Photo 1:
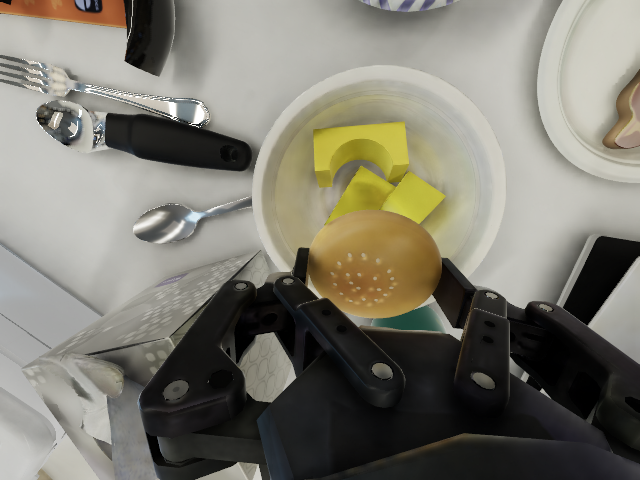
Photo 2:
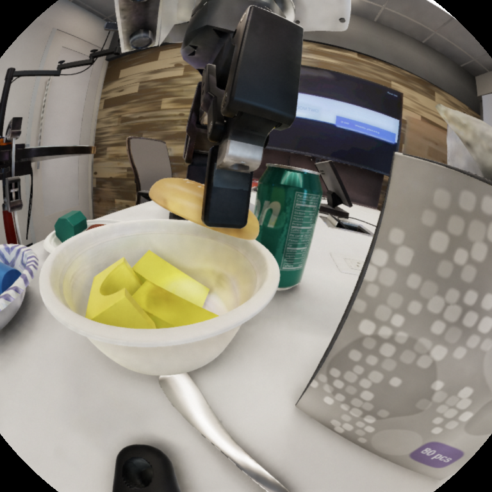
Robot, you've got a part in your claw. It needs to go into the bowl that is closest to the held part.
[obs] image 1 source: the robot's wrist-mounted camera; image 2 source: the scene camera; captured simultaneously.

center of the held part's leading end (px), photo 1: (371, 264)
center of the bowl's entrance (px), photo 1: (370, 206)
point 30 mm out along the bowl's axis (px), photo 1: (371, 217)
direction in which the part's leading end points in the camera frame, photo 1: [0.14, -0.61, 0.78]
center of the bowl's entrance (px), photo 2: (157, 250)
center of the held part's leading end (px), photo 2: (202, 215)
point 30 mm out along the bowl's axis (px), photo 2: (157, 204)
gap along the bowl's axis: 21.9 mm
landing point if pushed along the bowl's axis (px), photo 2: (200, 247)
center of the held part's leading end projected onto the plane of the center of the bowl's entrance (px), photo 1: (371, 251)
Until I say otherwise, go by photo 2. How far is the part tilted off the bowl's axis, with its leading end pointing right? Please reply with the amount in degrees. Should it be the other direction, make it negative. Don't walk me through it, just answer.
-19
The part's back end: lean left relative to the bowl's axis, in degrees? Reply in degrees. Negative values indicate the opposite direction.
-19
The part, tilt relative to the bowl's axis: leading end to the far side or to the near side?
near side
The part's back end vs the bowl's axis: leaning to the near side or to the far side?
far side
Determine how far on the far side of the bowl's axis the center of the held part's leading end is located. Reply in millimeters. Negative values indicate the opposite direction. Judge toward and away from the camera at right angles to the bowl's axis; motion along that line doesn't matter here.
7.3
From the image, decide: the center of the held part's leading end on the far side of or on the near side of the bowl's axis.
far side
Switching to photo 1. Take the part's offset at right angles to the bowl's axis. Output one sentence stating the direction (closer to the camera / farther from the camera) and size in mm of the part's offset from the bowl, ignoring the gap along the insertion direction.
The part is 29.7 mm farther from the camera.
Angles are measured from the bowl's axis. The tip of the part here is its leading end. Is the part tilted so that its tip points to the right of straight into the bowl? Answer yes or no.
yes
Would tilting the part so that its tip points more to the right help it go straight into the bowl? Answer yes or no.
no
